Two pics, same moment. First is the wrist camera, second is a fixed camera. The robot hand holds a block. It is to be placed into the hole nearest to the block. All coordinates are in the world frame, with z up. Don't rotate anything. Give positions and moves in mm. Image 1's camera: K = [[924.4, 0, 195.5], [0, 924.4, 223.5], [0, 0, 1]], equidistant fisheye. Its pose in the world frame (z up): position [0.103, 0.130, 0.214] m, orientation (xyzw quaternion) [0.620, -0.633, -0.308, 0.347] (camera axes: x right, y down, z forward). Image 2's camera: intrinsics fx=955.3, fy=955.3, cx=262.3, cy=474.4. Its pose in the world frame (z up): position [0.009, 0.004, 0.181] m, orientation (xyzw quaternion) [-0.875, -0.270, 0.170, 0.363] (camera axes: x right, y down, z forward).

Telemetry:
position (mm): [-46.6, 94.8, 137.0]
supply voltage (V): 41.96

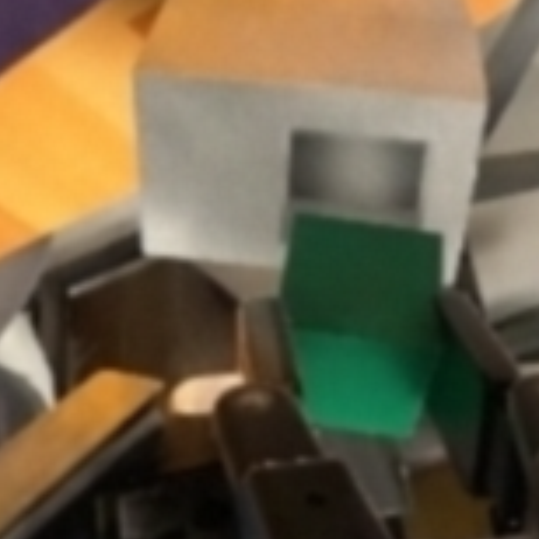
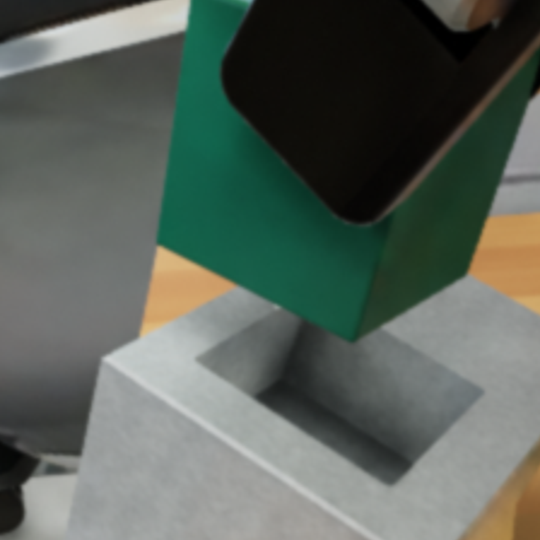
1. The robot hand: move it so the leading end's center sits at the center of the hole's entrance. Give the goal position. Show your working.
Now at [-46.6, 94.8, 137.0]
Move by [4.2, -0.7, -16.1]
x: -46.6 + 4.2 = -42.4
y: 94.8 - 0.7 = 94.1
z: 137.0 - 16.1 = 120.9
Answer: [-42.4, 94.1, 120.9]
